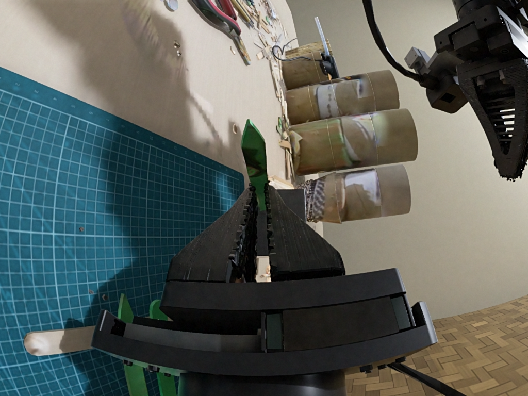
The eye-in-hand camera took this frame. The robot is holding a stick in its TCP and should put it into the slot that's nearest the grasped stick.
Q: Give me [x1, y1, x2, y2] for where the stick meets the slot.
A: [210, 170, 310, 270]
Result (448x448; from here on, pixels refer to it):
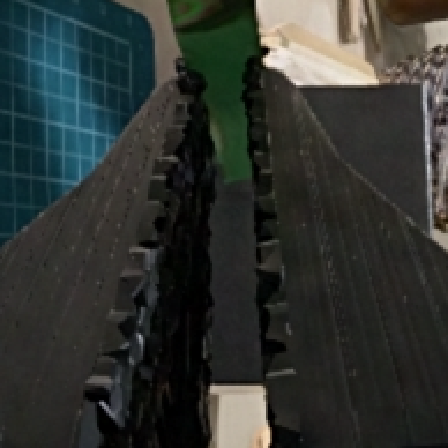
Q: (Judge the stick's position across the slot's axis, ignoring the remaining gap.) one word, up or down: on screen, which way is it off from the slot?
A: up
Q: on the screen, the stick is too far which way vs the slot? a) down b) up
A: b
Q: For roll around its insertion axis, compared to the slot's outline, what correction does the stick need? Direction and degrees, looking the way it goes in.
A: Clockwise 11°
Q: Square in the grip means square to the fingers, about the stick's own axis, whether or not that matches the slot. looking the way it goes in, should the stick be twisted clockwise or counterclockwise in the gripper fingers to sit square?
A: clockwise
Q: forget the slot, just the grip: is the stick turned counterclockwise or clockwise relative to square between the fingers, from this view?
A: counterclockwise
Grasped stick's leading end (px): [249, 174]
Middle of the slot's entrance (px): [237, 198]
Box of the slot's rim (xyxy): [208, 191, 266, 206]
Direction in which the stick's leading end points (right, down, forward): [0.06, 0.30, 0.95]
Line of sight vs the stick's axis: 15°
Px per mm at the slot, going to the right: 5.5
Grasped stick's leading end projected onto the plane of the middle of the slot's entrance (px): [251, 183]
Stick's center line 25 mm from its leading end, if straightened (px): [241, 134]
